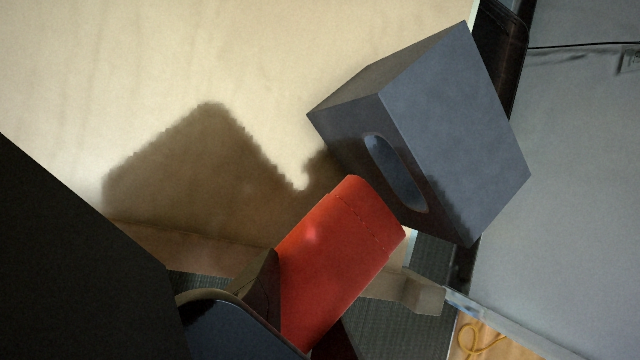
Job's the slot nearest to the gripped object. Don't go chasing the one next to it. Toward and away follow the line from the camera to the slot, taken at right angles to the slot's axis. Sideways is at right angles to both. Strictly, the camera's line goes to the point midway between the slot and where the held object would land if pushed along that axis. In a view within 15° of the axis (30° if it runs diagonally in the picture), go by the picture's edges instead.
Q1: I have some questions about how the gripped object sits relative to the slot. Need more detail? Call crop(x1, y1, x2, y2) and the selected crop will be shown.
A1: crop(240, 80, 490, 330)
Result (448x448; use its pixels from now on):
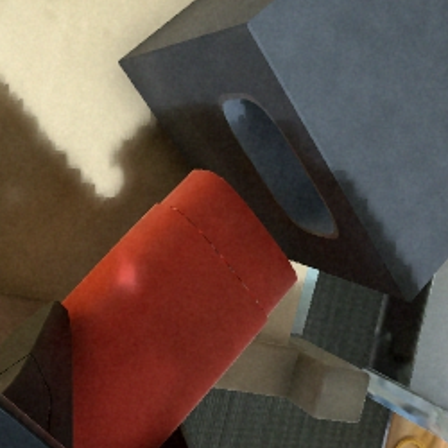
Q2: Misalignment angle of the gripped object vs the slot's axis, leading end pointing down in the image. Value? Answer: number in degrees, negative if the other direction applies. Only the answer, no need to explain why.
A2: -3
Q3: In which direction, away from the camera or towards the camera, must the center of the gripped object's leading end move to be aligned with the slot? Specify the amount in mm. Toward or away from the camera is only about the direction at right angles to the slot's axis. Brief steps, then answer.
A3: Leading end at x=246, y=225, slot at x=278, y=168
Gap along the axis ≈ 12.8 mm
Pushed straight in, it lands at x=278, y=193
Its miss has a component of 17.4 px away from the camera
Scale that way ≈ 1.66 px/mm
Offset = 17.4 / 1.66 = 10.5 mm
Answer: towards, 10.5 mm
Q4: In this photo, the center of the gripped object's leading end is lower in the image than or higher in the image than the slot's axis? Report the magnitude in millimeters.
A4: lower, 4.7 mm
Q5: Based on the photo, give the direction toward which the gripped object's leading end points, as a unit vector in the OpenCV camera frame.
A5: [0.69, -0.68, 0.26]
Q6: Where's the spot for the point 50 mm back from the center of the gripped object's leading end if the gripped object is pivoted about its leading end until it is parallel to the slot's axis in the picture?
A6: x=104, y=365
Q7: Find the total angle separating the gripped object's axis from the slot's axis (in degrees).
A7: 3°
